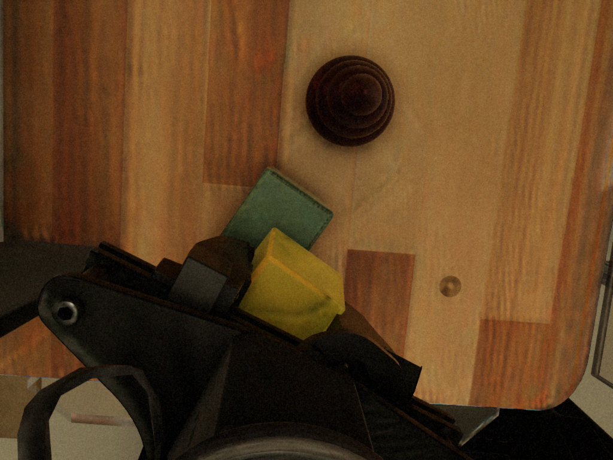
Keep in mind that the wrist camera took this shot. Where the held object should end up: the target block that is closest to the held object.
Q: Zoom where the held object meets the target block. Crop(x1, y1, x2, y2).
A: crop(110, 80, 490, 460)
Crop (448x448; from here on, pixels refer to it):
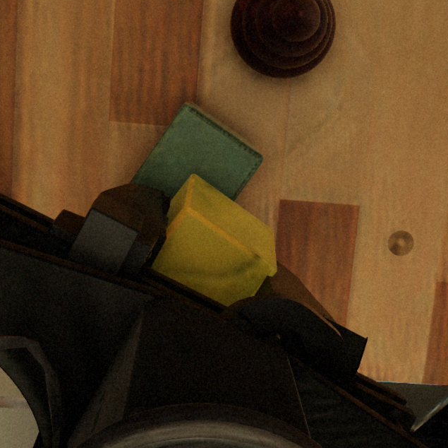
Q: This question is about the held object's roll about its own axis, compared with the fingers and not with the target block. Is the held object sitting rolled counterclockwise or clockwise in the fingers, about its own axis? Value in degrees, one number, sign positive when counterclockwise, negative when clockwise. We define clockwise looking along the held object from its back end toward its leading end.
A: -8
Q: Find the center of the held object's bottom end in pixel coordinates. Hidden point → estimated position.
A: (203, 239)
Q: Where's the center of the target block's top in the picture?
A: (167, 213)
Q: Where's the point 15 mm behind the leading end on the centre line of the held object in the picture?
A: (201, 260)
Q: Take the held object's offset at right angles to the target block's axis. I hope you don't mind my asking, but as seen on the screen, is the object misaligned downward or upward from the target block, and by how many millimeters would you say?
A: Downward, 4.9 mm
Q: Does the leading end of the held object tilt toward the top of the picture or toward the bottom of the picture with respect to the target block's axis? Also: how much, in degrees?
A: 8 deg up
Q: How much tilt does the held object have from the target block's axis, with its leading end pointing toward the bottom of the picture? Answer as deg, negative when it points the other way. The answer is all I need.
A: -8
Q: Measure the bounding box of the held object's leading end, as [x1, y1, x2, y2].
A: [133, 171, 274, 302]
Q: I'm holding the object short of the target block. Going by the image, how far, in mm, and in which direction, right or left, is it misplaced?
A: 11.1 mm, right
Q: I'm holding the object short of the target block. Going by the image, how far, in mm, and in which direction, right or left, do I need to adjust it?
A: 11.1 mm, left
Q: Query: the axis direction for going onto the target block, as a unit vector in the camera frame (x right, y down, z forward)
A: [-0.03, -0.16, 0.99]
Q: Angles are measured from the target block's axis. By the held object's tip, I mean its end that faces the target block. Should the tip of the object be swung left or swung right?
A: It should be swung left.
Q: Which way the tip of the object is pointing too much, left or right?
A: It points too much to the right.
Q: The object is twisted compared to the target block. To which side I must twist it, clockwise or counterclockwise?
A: Counterclockwise
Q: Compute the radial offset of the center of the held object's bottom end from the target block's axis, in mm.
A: 12.1
